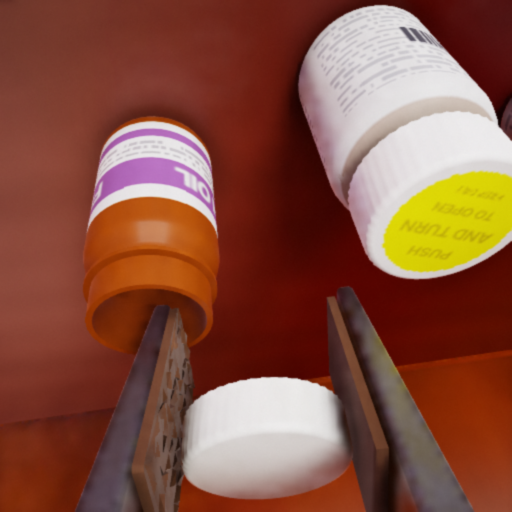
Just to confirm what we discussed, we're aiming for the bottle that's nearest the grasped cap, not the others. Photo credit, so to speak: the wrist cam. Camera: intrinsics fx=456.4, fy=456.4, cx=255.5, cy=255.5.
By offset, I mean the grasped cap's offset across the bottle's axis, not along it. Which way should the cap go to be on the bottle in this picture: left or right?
left
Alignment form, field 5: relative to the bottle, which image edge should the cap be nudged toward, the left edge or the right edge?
Left edge
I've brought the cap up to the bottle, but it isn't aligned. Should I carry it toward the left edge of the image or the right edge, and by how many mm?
The left edge, 25.8 mm
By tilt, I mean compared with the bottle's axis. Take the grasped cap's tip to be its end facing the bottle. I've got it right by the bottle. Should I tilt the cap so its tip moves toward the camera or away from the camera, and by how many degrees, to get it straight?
Tip toward the camera, 4.5°
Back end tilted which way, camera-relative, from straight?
Toward the camera.
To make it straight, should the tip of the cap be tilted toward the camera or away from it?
The tip should be tilted 4.5° toward the camera.
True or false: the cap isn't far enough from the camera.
False
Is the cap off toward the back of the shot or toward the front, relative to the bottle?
Toward the back
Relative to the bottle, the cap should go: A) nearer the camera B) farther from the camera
A
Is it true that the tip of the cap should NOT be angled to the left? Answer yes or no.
no
